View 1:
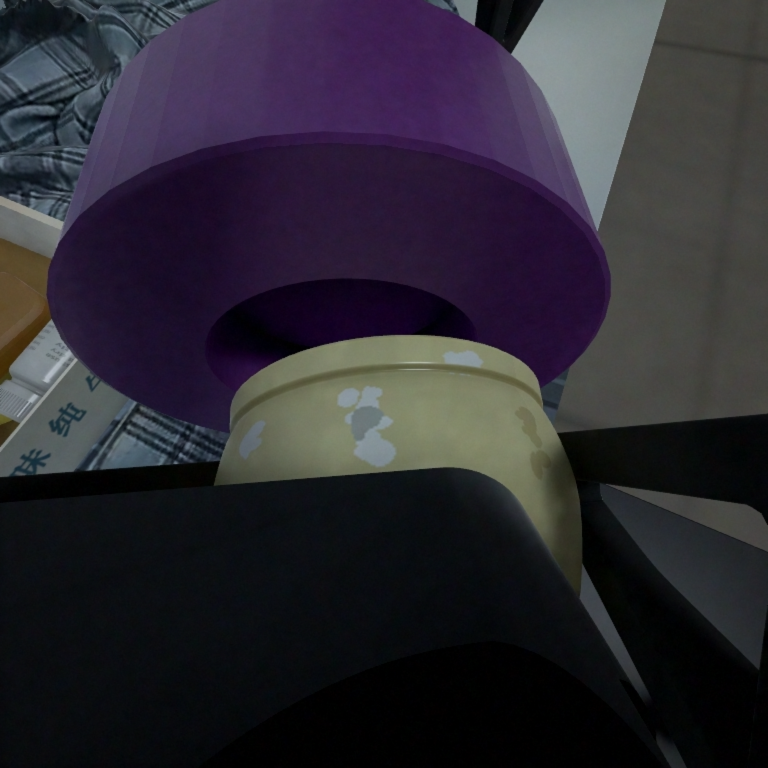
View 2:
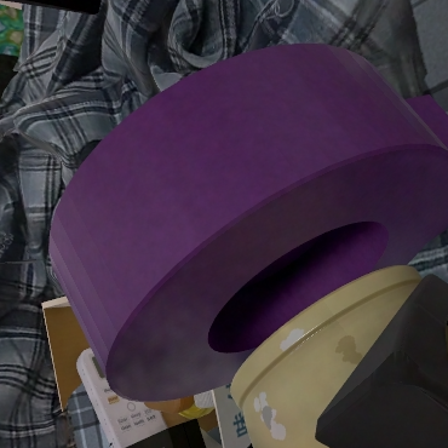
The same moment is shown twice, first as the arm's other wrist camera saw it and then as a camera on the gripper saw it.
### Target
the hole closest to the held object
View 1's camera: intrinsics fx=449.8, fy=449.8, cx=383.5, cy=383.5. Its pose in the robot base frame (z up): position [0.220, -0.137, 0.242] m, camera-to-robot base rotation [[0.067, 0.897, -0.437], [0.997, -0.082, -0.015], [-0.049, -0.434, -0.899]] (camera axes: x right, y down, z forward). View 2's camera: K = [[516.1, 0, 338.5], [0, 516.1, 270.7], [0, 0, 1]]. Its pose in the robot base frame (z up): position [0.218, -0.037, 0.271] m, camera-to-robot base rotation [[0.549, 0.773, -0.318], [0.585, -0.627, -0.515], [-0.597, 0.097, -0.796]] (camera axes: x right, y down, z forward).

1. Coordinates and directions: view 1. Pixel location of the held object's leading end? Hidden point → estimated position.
[385, 411]
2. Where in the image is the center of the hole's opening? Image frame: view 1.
[346, 364]
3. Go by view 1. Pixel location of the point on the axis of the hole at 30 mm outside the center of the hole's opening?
[349, 463]
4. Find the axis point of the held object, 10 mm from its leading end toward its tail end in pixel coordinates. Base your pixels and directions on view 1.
[389, 451]
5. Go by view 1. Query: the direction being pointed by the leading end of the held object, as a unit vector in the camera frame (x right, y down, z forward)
[-0.07, -0.90, 0.44]
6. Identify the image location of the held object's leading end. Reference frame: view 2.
[326, 332]
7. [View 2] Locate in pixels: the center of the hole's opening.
[303, 291]
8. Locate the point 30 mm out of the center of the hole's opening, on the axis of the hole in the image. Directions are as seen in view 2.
[347, 357]
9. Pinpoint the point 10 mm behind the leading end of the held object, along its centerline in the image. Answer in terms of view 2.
[343, 357]
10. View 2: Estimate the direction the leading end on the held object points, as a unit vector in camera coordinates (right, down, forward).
[-0.55, -0.77, 0.32]
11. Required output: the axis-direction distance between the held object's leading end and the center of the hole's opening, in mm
22.7 mm
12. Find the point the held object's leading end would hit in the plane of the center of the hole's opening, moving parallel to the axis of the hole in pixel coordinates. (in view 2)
[289, 278]
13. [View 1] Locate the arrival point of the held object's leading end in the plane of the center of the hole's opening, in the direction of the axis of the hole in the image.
[379, 331]
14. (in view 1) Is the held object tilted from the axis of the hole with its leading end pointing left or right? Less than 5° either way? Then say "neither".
neither
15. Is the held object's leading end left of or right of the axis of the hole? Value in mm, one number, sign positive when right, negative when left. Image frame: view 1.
9.9
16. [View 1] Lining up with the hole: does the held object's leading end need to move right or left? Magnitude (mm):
Left, 9.9 mm
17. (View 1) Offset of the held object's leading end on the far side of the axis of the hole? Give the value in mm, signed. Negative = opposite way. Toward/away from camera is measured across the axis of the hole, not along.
-17.0
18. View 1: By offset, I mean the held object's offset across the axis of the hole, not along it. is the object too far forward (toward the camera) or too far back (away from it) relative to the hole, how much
too far forward, 17.0 mm
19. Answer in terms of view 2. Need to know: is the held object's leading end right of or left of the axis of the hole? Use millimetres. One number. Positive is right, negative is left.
-1.3
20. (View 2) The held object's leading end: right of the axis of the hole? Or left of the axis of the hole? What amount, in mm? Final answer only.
Left, 1.3 mm
